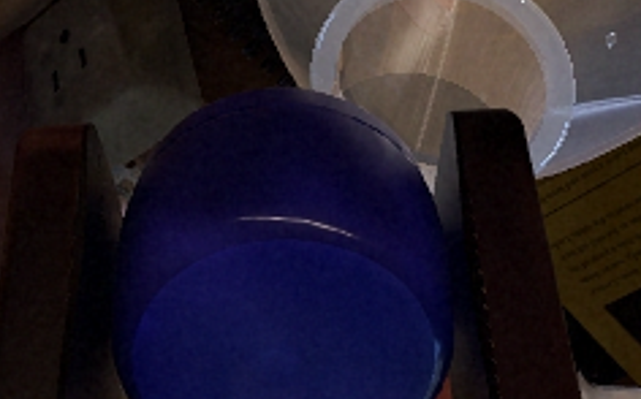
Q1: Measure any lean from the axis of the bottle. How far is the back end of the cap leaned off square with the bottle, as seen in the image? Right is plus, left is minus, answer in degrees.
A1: 16°

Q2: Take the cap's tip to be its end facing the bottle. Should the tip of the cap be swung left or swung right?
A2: It should be swung right.

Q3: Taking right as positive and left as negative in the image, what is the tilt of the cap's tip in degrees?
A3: -16°

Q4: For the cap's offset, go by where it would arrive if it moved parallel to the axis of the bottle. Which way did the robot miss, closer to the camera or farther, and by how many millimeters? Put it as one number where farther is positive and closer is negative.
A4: +3.8 mm

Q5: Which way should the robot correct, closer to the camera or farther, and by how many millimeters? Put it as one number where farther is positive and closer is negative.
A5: -3.8 mm

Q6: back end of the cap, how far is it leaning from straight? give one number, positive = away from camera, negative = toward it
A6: -6°

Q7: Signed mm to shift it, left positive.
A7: -11.0 mm

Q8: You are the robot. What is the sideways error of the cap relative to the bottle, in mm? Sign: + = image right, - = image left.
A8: -11.0 mm
